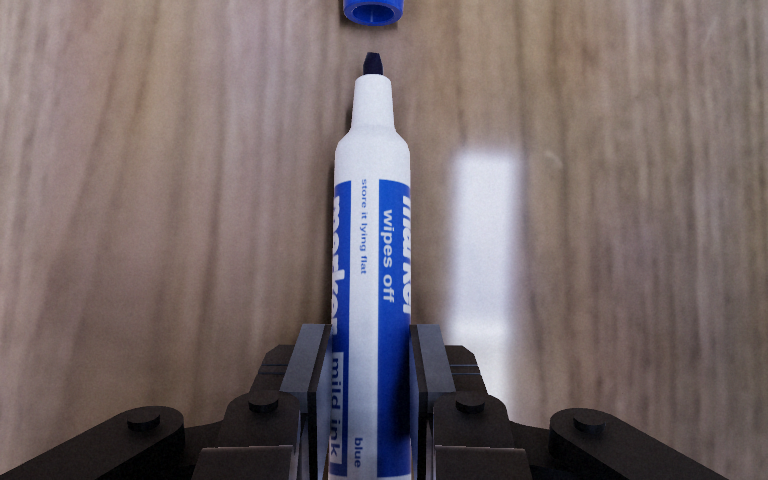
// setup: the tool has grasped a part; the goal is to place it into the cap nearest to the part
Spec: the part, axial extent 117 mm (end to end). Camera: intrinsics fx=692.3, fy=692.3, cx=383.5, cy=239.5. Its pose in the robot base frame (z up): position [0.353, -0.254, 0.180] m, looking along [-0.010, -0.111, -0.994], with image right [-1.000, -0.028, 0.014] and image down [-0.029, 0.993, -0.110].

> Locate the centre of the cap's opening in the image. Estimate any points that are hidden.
[373, 14]
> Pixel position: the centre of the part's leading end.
[371, 49]
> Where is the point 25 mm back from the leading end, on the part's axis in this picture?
[370, 145]
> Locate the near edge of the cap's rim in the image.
[373, 4]
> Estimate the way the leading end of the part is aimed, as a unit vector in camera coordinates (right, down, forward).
[0.00, -0.98, 0.20]
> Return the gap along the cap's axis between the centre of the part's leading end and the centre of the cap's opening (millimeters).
11
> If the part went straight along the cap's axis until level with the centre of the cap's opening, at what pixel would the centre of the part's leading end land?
[372, 6]
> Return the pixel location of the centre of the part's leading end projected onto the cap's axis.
[371, 56]
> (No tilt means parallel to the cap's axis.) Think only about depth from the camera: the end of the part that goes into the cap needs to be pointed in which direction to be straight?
Toward the camera
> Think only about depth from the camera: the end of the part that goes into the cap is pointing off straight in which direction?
Away from the camera
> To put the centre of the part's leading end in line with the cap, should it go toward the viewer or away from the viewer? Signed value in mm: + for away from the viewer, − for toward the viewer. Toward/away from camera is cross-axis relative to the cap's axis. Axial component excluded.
5
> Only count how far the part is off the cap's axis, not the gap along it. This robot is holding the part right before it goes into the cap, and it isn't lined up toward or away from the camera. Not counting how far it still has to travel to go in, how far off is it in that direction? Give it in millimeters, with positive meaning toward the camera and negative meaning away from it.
+5 mm
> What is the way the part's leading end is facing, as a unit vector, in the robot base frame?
[0.02, -1.00, -0.09]
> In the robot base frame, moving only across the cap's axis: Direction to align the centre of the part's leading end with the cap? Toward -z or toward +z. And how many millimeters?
5 mm -z
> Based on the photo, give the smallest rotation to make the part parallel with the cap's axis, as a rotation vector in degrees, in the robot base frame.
[-5, 0, -1]
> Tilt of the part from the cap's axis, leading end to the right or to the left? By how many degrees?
1 degree left
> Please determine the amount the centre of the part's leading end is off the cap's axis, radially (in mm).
5
